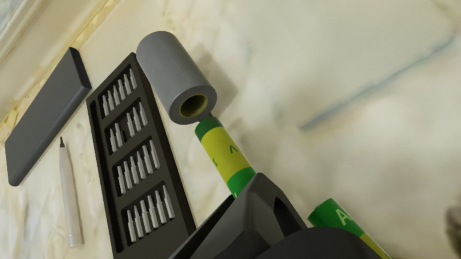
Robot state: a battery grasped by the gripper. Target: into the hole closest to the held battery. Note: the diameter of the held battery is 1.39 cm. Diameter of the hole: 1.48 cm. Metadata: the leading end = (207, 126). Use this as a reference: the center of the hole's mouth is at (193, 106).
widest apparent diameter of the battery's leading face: 28 px
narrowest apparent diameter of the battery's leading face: 16 px
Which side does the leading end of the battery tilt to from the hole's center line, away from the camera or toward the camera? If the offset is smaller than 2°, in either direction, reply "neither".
neither
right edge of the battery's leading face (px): (218, 118)
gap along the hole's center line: 12.5 mm
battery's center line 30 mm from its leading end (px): (237, 173)
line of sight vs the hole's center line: 52°
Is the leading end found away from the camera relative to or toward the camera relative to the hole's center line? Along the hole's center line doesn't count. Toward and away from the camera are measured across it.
away
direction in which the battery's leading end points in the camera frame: [-0.50, -0.70, 0.52]
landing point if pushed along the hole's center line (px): (196, 109)
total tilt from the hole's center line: 1°
